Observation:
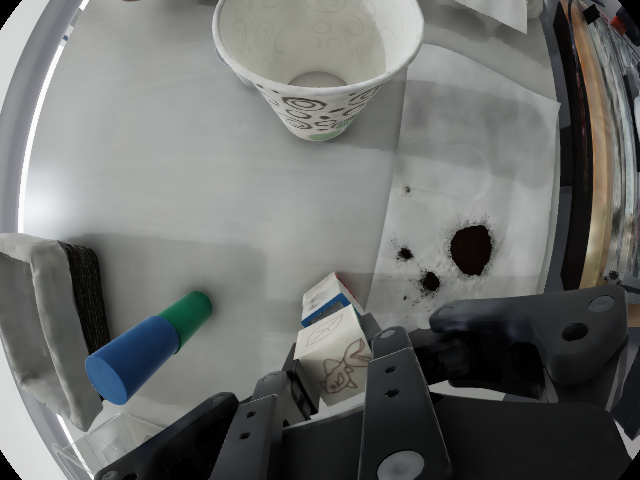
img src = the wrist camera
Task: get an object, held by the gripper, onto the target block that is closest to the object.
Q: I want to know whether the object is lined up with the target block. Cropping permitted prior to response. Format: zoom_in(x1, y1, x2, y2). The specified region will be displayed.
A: zoom_in(240, 280, 380, 420)
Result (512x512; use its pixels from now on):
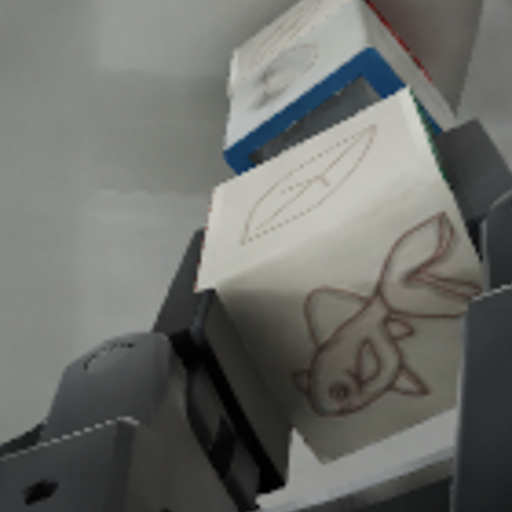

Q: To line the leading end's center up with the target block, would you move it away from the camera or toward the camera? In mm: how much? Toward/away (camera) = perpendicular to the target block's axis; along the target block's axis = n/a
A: Toward, 0.2 mm

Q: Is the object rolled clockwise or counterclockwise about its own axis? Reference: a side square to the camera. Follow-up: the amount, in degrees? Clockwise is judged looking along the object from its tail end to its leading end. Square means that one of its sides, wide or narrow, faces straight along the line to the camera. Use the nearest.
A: Counterclockwise, 21 deg

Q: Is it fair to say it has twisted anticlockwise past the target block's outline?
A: No

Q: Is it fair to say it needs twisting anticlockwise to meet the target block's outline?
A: Yes

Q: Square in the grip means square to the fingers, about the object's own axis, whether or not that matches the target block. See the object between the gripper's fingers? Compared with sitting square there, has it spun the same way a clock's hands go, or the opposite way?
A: It has spun the opposite way to a clock's hands, by 6°.
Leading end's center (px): (361, 220)
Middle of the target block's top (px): (352, 168)
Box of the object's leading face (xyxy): [214, 84, 502, 340]
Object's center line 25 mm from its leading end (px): (375, 313)
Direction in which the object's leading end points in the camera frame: [0.00, -0.08, 1.00]
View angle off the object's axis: 27 deg
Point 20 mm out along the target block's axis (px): (362, 226)
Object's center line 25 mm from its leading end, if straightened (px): (377, 316)
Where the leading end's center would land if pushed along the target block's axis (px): (352, 169)
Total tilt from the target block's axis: 1 deg
